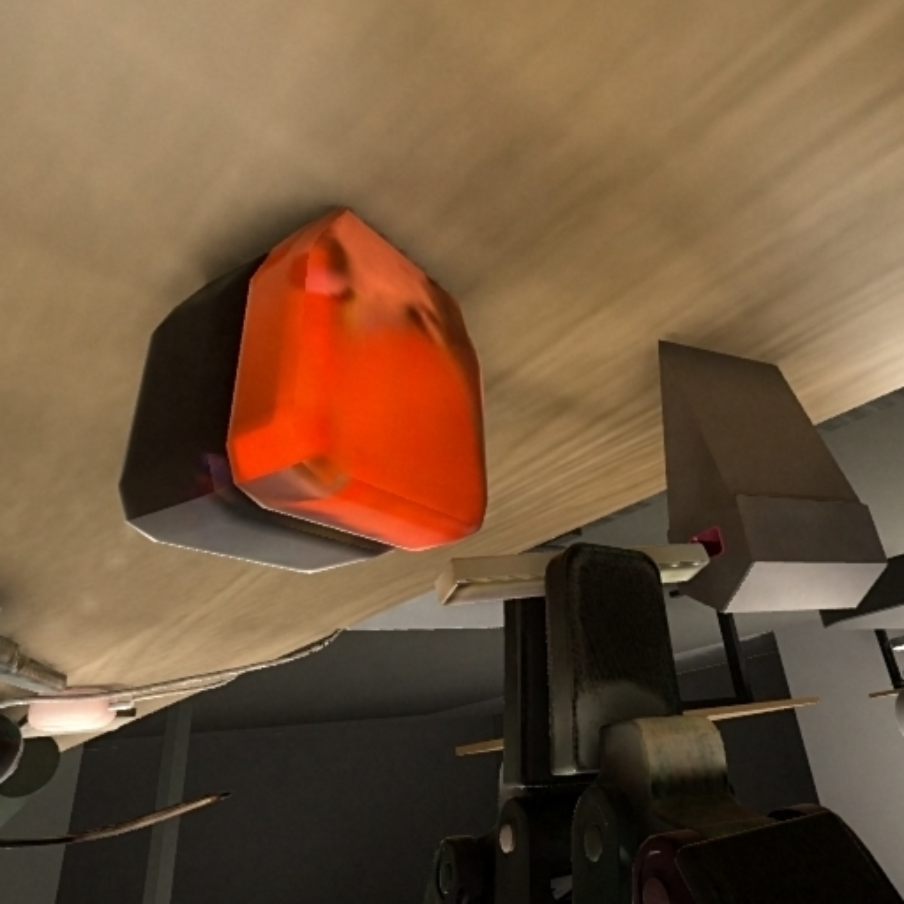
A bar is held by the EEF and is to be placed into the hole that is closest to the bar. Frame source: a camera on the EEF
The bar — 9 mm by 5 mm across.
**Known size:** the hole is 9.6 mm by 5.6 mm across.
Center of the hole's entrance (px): (705, 545)
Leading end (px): (694, 561)
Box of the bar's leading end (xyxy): [678, 541, 711, 581]
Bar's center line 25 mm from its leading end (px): (604, 569)
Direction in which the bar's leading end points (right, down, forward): [0.82, 0.07, 0.56]
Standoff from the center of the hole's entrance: 0.33 cm
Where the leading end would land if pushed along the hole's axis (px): (706, 561)
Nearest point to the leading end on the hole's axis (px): (694, 545)

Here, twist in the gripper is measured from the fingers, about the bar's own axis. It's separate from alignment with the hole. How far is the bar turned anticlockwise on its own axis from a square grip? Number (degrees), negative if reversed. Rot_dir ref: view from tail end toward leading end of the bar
11.5

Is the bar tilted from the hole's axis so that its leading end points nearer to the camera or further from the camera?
Further

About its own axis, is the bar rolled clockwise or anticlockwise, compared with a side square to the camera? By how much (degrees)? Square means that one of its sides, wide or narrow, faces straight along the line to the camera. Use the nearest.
Anticlockwise, 26.2 deg

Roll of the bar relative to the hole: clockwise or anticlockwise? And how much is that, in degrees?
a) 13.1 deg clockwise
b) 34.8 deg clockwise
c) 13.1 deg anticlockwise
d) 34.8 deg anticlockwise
c

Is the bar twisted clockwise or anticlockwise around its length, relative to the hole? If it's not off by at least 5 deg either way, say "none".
Anticlockwise

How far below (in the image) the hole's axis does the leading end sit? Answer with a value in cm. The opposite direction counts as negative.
0.35

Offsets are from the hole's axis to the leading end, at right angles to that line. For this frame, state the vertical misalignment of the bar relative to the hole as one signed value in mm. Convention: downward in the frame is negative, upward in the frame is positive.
-3.5 mm
